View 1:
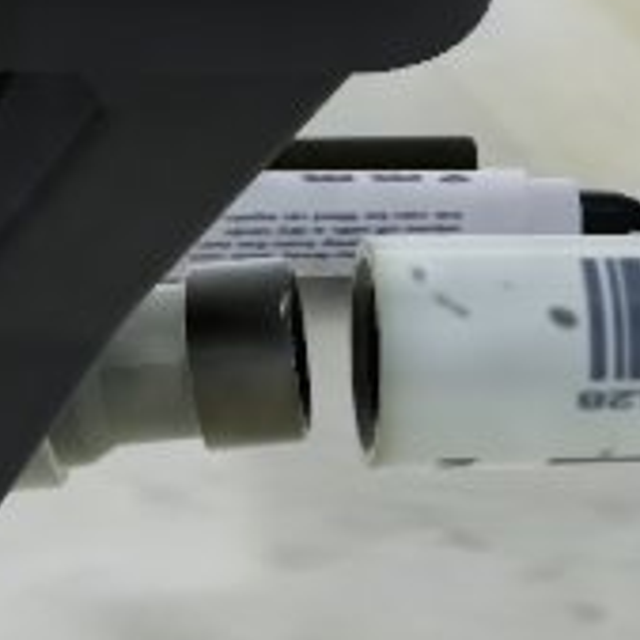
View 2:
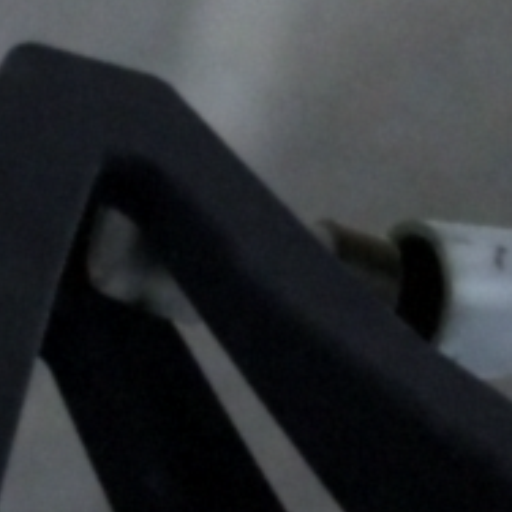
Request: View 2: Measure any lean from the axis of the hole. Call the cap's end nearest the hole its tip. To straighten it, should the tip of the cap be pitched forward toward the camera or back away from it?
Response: The tip should be pitched back away from the camera.
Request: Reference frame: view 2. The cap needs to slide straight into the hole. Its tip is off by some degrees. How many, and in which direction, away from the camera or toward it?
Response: 5 degrees, toward the camera.
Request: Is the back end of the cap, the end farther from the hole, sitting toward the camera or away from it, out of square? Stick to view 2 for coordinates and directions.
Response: Away from it
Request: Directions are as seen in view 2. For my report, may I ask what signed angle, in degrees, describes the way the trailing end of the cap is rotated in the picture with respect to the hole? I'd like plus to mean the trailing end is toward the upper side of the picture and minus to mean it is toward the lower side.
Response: +11°
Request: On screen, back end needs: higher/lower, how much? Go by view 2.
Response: Lower, 11°
